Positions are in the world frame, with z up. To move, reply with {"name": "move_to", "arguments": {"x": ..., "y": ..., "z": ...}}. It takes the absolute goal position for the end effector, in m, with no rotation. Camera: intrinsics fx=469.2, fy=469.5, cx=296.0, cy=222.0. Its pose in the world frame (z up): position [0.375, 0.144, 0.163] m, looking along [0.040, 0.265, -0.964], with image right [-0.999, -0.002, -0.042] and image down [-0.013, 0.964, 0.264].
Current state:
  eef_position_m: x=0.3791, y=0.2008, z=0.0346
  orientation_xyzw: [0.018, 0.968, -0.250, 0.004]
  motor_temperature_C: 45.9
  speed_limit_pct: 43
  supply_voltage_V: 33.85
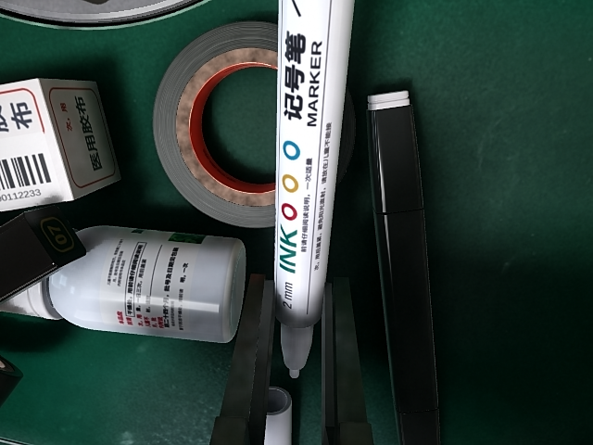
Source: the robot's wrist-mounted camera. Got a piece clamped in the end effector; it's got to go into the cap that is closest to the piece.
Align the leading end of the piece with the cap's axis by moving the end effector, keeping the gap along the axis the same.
{"name": "move_to", "arguments": {"x": 0.3878, "y": 0.2000, "z": 0.0295}}

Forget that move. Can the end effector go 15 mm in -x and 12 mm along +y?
{"name": "move_to", "arguments": {"x": 0.3641, "y": 0.2128, "z": 0.0346}}
